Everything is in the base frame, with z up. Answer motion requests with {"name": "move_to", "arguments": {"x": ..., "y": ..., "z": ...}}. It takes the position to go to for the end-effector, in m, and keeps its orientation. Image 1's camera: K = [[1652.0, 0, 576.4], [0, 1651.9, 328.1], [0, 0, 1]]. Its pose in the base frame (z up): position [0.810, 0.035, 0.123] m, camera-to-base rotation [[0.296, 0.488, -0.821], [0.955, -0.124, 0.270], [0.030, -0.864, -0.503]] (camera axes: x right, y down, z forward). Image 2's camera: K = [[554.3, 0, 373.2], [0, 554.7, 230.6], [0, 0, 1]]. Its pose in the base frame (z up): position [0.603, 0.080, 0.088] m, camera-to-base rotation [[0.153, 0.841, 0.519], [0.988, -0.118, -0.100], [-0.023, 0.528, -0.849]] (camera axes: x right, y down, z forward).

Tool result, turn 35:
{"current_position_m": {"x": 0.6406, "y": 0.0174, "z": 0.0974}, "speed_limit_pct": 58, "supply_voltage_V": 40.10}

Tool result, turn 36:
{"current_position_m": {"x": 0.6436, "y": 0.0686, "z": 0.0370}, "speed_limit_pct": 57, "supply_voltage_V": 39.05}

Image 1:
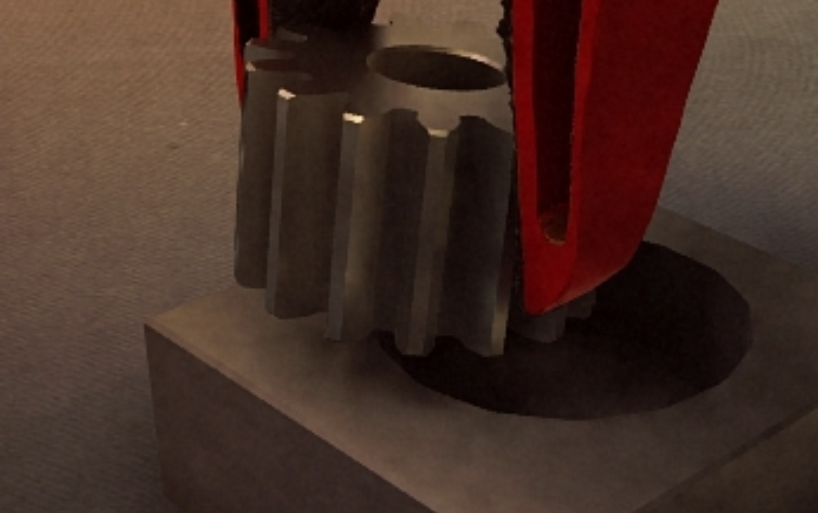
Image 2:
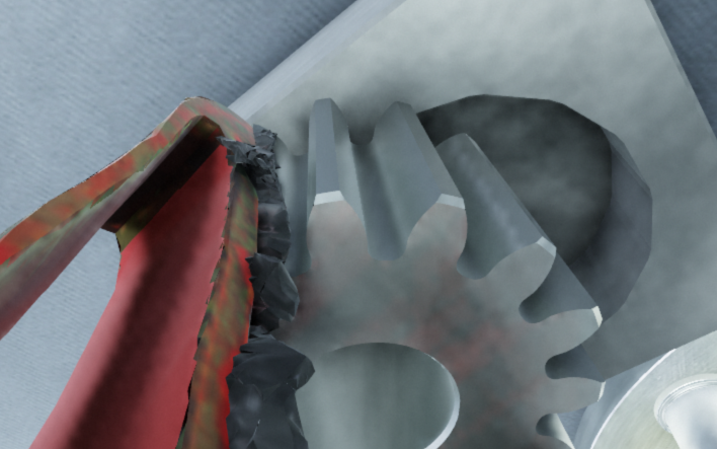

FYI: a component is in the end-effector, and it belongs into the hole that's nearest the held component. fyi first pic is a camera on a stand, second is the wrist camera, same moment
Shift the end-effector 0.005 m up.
{"name": "move_to", "arguments": {"x": 0.6436, "y": 0.0686, "z": 0.0420}}

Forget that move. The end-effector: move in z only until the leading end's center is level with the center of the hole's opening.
{"name": "move_to", "arguments": {"x": 0.6436, "y": 0.0686, "z": 0.0323}}

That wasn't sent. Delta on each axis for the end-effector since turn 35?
{"x": 0.0030, "y": 0.0512, "z": -0.0604}
